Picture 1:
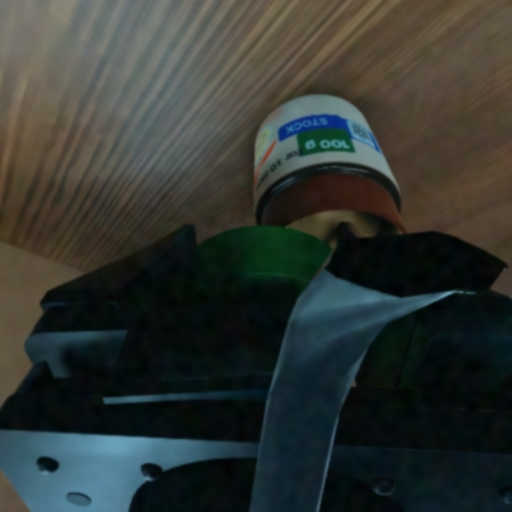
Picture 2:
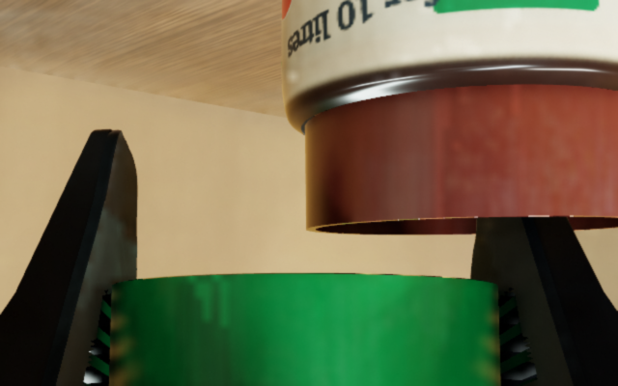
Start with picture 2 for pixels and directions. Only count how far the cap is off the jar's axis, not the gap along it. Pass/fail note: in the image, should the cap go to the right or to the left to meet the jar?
To the right
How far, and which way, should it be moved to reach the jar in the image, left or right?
30.0 mm right
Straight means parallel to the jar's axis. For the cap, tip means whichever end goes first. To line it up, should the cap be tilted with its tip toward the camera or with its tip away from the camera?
Tilt it 5.3° with its tip toward the camera.
